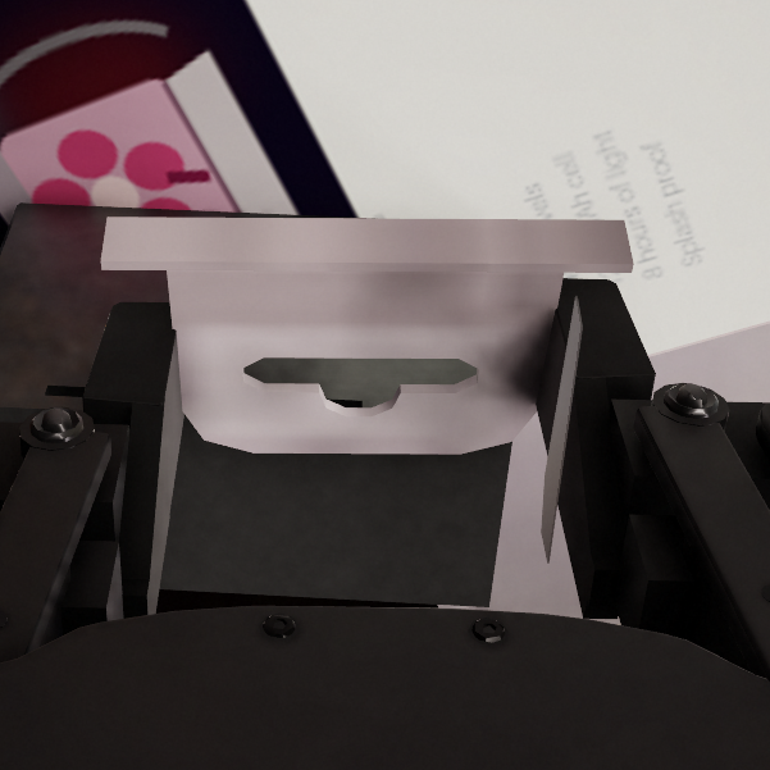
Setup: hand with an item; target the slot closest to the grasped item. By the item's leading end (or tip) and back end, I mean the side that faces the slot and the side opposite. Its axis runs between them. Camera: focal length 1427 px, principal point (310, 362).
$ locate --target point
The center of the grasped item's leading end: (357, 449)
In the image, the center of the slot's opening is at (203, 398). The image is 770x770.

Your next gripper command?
Tilt the item's back end 7° away from the camera, pivoting on its leading end. Twist it 3° clockwise, as seen from its back end. Shift the item 18.7 mm left and 16.6 mm away from the camera. Then push it straight in.
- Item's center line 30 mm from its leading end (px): (365, 263)
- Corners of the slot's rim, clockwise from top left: (47, 385), (362, 400), (361, 411), (44, 395)
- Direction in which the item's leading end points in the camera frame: [0.00, 0.67, 0.74]
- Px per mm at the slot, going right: 7.8
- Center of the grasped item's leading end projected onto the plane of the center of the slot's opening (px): (355, 489)
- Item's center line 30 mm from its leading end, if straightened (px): (365, 239)
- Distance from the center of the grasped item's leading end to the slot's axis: 25.0 mm
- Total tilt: 7°
